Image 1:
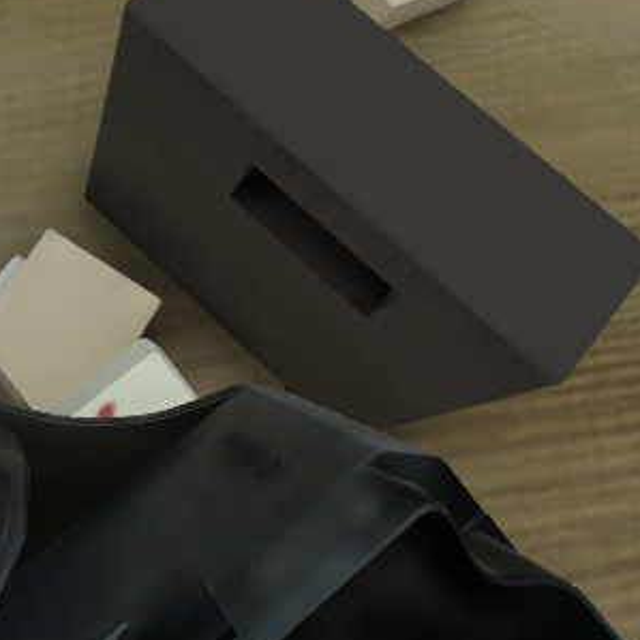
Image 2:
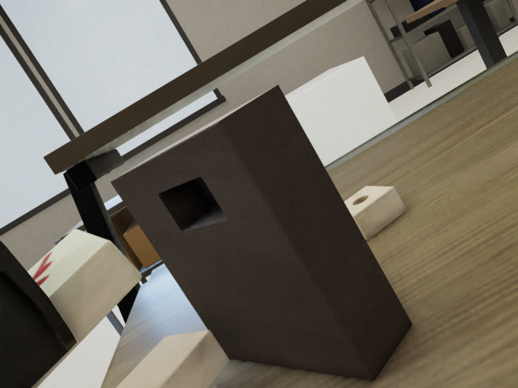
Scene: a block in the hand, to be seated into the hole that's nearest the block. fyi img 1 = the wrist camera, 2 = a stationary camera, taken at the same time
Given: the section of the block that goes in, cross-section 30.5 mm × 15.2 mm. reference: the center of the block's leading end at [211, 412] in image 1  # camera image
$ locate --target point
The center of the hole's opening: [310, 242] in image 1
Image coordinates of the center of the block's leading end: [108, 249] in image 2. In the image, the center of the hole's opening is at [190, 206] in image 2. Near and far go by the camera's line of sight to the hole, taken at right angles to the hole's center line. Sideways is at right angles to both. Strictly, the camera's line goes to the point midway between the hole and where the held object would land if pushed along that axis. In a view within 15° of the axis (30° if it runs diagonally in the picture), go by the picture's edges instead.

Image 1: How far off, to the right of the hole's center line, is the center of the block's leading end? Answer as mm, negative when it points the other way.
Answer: 6.2
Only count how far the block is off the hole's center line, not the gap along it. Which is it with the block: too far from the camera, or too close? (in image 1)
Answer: Too close to the camera, 4.8 mm.
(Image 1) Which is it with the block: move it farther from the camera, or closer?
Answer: Move it farther from the camera, 4.8 mm.
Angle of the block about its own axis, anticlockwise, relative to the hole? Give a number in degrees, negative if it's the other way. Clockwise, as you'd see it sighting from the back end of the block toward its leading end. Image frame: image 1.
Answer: -11
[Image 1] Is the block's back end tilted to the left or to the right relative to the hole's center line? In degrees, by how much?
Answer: left, 7°
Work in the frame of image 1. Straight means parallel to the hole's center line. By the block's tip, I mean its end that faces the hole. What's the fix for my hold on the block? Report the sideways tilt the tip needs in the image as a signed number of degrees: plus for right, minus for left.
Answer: -7°
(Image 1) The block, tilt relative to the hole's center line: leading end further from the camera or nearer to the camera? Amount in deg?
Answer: nearer, 11°
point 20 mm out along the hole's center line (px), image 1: [235, 325]
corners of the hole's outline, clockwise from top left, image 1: [251, 162], [402, 296], [366, 318], [229, 195]
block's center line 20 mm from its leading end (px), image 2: [57, 301]
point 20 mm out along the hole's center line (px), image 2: [146, 238]
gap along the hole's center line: 34.4 mm
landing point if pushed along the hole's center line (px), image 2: [191, 190]
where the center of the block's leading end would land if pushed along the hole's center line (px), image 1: [346, 258]
